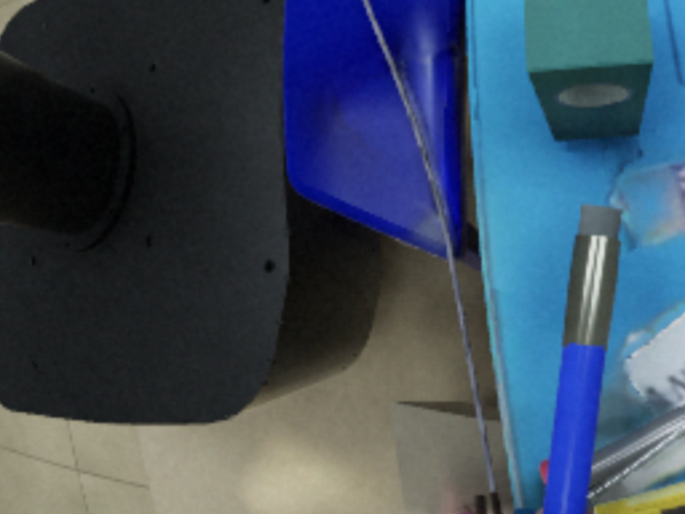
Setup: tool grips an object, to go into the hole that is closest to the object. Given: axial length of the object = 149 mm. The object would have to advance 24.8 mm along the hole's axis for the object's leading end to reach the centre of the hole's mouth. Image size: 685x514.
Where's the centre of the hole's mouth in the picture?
x=593, y=96
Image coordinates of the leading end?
x=601, y=207
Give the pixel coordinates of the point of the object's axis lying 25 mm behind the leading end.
x=586, y=332
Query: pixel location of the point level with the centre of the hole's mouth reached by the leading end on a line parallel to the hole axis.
x=593, y=89
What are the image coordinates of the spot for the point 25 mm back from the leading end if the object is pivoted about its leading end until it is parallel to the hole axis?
x=611, y=333
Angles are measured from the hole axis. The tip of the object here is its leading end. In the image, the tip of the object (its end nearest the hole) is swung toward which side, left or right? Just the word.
right
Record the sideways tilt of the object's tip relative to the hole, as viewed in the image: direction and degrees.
Right, 11°
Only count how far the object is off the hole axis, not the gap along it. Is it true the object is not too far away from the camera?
Yes
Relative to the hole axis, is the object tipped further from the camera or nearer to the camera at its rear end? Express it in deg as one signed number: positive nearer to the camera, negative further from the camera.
0
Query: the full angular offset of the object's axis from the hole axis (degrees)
11
